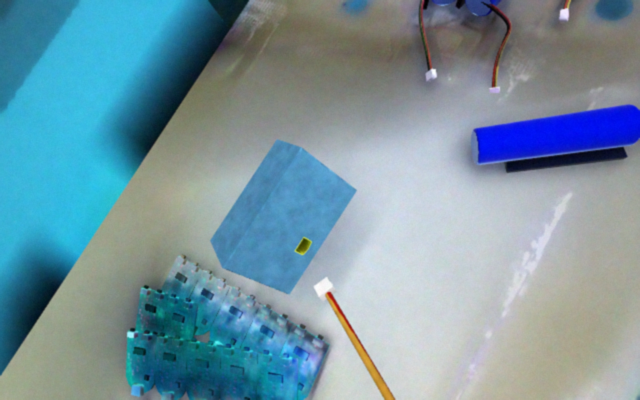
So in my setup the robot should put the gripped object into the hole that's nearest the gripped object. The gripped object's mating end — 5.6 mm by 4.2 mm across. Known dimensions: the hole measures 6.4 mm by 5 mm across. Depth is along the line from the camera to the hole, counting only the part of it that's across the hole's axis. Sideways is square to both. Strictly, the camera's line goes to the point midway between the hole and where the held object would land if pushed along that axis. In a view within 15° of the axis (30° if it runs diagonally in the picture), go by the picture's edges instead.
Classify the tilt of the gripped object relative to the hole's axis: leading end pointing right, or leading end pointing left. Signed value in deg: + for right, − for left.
9
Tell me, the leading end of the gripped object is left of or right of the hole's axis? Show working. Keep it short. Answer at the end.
Leading end at (322, 284), hole at (303, 246)
Gap along the axis ≈ 28.1 mm
Pushed straight in, it lands at (290, 249)
Its miss has a component of 12.1 px left
Scale that way ≈ 2.39 px/mm
Offset = 12.1 / 2.39 = 5.1 mm
Final answer: Left
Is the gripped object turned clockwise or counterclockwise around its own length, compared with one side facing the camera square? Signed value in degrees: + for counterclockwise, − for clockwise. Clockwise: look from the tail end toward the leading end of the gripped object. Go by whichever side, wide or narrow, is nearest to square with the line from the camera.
7
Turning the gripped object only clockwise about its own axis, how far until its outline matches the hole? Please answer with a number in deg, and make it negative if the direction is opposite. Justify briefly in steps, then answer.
Across its leading end, its midline runs from (315, 289) to (328, 279)
Matched to the hole, that would run from (317, 290) to (327, 277)
So it's rolled about 19° clockwise
Final answer: -19
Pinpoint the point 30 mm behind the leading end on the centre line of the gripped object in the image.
(362, 355)
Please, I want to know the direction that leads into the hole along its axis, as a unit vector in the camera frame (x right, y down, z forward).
[-0.47, -0.28, 0.83]
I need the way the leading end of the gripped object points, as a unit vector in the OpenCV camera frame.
[-0.35, -0.39, 0.85]
